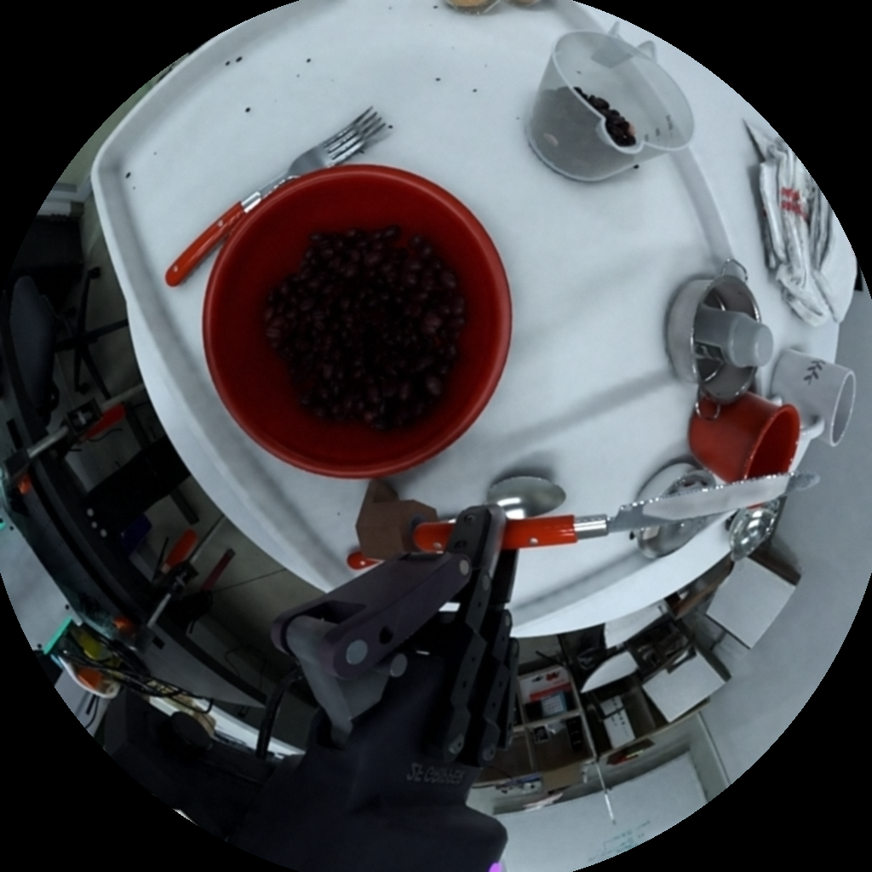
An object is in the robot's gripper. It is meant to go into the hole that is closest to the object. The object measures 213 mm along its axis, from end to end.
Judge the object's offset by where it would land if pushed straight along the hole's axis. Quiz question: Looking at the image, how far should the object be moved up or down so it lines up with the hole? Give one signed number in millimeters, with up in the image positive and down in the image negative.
+2 mm
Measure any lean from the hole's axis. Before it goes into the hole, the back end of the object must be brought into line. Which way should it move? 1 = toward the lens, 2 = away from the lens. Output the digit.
1
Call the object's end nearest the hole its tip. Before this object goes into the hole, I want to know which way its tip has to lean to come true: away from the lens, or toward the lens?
Away from the lens
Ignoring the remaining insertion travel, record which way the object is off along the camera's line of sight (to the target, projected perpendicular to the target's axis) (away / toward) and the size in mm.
Toward, 9 mm
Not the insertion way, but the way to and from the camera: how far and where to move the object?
9 mm farther from the camera
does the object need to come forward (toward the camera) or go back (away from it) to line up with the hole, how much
back, 9 mm
